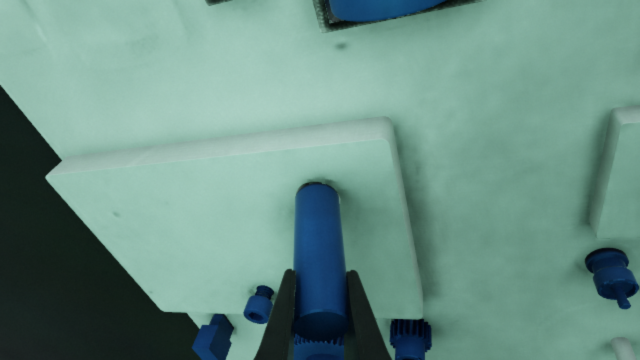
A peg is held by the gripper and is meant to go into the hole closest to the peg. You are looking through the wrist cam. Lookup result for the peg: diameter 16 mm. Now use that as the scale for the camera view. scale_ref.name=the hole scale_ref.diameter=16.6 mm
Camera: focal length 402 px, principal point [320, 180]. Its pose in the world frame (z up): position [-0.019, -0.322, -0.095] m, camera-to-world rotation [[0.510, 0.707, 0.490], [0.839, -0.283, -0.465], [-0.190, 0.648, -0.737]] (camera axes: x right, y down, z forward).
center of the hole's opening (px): [318, 198]
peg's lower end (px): [316, 198]
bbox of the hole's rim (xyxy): [296, 182, 340, 214]
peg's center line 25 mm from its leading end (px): [318, 253]
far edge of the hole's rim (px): [313, 213]
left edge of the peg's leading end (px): [295, 196]
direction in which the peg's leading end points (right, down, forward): [-0.03, -0.65, 0.76]
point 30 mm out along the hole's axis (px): [300, 262]
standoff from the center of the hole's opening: 4.4 mm
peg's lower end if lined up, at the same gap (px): [315, 207]
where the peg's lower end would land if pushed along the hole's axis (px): [319, 190]
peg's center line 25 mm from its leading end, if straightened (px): [301, 253]
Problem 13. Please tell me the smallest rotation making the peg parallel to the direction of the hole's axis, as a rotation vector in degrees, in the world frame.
[11, -6, 0]
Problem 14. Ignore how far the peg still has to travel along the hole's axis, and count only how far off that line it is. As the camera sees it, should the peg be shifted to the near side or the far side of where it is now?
the far side
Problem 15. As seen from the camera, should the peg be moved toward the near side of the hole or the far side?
far
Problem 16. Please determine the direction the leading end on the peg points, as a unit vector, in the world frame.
[-0.10, -0.20, -0.98]
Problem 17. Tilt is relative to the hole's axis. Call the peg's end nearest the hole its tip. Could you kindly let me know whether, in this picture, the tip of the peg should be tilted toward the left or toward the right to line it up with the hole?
The tip should be tilted toward the right.
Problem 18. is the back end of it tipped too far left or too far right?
right
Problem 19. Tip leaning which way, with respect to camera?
Away from the camera.
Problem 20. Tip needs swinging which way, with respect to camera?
Toward the camera.
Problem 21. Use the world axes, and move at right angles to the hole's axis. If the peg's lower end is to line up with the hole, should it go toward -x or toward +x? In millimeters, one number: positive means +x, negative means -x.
3.5
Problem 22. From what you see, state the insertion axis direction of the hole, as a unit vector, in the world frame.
[0.00, 0.00, -1.00]
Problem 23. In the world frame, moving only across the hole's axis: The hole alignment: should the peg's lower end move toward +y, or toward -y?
-y
